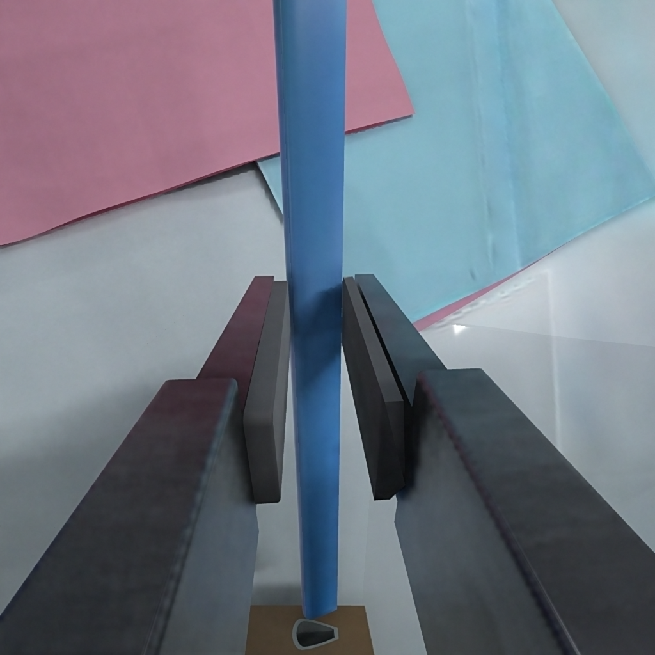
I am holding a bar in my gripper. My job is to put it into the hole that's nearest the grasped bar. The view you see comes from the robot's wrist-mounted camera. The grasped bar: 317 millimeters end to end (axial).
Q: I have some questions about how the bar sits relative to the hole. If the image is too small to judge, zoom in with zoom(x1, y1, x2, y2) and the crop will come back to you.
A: zoom(170, 445, 380, 655)
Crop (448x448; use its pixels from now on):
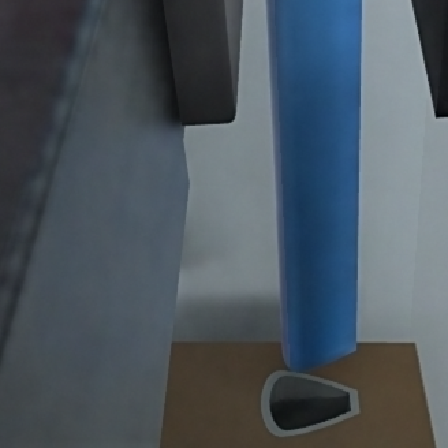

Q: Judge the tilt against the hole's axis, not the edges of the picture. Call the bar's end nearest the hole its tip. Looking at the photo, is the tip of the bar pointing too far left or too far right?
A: It's pointing too far right.

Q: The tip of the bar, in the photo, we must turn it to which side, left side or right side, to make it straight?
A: left

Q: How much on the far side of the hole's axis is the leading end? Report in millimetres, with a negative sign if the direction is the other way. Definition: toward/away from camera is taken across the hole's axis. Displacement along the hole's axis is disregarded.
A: -4

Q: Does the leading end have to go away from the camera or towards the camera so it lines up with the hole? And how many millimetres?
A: away, 4 mm

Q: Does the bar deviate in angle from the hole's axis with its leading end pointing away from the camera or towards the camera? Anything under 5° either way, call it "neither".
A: away

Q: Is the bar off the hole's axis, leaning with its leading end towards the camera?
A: no

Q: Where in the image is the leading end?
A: (319, 344)

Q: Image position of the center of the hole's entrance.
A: (310, 401)

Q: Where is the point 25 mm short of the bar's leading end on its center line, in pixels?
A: (317, 251)

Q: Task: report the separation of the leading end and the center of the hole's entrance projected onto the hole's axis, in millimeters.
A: 17 mm

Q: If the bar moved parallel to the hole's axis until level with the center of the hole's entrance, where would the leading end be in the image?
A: (310, 428)
